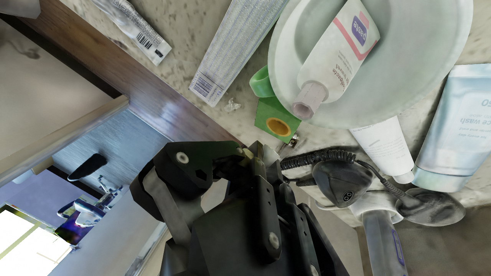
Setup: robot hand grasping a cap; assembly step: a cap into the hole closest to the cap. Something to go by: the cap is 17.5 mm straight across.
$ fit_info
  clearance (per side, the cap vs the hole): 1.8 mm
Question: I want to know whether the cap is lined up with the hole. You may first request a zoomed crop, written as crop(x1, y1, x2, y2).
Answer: crop(230, 90, 330, 190)
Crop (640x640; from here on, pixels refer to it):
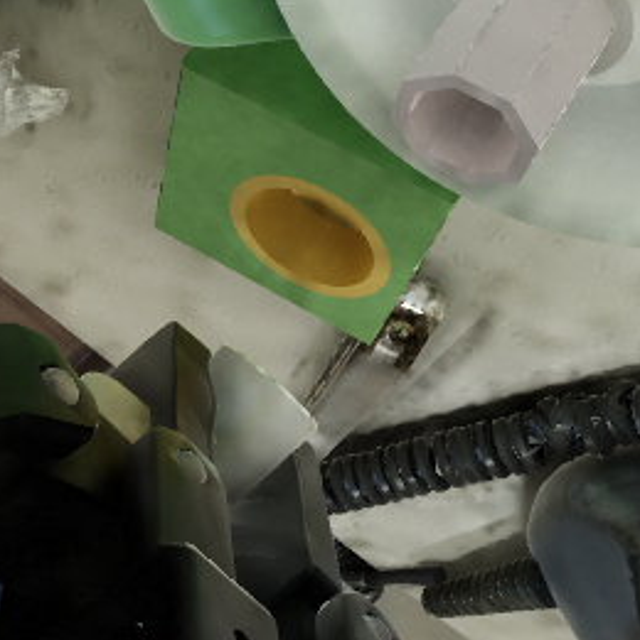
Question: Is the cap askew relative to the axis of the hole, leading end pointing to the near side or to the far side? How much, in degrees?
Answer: 20.6° to the near side
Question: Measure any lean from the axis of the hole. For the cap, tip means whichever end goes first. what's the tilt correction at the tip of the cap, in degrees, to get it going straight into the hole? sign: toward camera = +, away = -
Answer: -20.6°
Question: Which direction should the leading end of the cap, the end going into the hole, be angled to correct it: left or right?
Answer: left
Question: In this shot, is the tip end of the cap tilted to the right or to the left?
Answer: It's tilted to the right.
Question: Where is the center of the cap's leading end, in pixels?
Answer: (271, 384)
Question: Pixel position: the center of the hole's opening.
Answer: (307, 238)
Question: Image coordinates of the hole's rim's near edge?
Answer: (328, 202)
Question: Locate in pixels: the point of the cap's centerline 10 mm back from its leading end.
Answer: (222, 437)
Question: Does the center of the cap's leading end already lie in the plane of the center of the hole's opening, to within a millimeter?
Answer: no
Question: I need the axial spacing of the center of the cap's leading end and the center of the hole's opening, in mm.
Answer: 24.0
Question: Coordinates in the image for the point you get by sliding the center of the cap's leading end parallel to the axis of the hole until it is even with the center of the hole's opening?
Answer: (347, 259)
